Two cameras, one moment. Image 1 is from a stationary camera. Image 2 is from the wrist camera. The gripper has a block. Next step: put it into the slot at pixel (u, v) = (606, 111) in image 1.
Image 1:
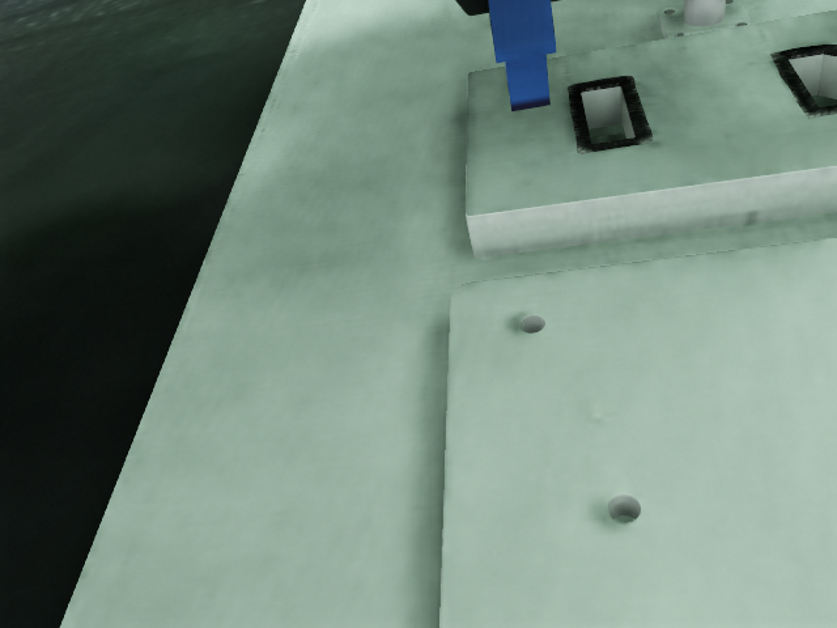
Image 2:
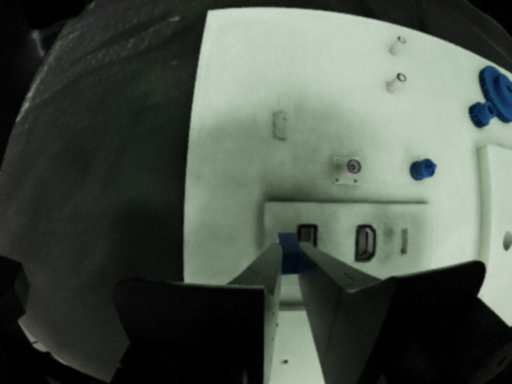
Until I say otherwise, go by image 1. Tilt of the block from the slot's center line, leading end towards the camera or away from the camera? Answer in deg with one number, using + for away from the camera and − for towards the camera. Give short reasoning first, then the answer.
Leading end at (525, 77)
10 mm back along its center line: (519, 23)
If it were straight, that would be at (517, 20)
The difference has a component of 2.8 px towards the camera
At about 2.62 px/mm, that's 2.8 / 2.62 = 1.1 mm
Its tail end leans asin(1.1 / 10) = 6° that way, so its leading end points away from the camera
So: 6
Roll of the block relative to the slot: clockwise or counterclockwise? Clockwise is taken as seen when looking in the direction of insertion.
counterclockwise
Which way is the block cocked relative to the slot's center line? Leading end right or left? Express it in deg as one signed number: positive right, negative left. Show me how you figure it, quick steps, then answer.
Leading end at (525, 77)
10 mm back along its center line: (519, 23)
If it were straight, that would be at (517, 20)
The difference has a component of 1.3 px right
At about 6.28 px/mm, that's 1.3 / 6.28 = 0.2 mm
Its tail end leans asin(0.2 / 10) = 1° that way, so its leading end points left
So: -1
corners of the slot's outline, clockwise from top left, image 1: (579, 88), (621, 82), (637, 137), (591, 144)
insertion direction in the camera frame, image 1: [0.20, 0.72, 0.66]
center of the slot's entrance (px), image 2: (306, 244)
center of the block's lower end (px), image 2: (285, 247)
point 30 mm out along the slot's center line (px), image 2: (317, 254)
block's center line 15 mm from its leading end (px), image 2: (287, 255)
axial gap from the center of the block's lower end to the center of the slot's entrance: 9.3 mm
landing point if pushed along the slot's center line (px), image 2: (283, 245)
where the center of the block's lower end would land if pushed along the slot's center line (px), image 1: (530, 124)
